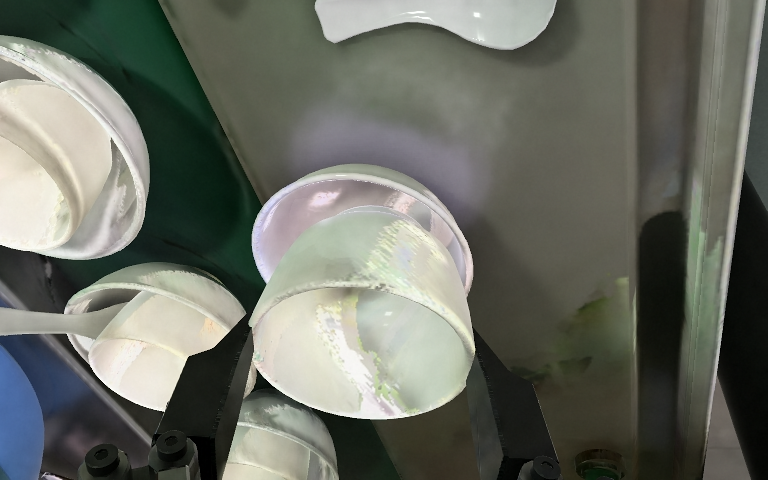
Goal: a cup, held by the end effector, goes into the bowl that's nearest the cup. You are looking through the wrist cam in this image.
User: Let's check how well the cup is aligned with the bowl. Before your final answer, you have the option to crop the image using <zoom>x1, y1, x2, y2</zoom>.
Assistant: <zoom>200, 0, 640, 440</zoom>
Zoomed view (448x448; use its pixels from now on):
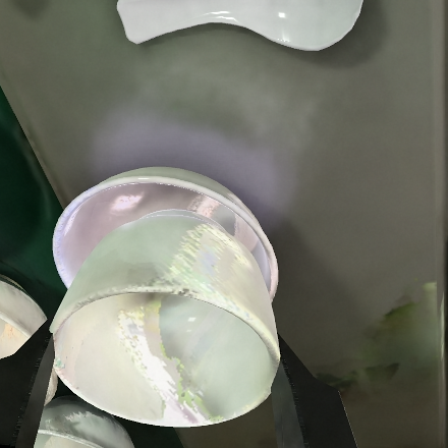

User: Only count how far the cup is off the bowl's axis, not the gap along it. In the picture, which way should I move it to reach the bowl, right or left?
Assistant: left

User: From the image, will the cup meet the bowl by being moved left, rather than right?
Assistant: Yes

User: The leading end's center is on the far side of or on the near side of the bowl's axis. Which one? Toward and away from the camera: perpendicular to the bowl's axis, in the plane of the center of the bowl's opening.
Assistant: Near side

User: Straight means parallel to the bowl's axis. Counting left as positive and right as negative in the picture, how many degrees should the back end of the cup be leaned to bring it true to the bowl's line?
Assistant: 4°

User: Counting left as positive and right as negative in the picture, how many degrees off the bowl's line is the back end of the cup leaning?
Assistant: -4°

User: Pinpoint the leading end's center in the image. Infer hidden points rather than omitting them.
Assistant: [179, 252]

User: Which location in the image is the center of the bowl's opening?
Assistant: [162, 272]

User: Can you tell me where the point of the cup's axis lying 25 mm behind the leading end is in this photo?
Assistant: [171, 304]

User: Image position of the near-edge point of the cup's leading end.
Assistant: [191, 209]

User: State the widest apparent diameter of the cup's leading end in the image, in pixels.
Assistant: 115

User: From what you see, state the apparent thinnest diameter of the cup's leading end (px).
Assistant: 83

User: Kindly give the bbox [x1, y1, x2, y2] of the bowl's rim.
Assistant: [57, 183, 270, 341]

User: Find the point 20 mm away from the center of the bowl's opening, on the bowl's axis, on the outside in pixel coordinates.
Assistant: [152, 310]

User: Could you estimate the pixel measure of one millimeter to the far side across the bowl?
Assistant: 1.8

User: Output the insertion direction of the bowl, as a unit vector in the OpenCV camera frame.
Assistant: [0.16, -0.65, 0.74]

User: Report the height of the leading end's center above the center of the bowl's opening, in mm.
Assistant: 4

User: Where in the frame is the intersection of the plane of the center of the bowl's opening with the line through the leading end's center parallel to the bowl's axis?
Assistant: [180, 245]

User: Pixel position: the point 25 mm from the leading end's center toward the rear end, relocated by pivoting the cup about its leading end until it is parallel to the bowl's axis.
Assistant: [166, 302]
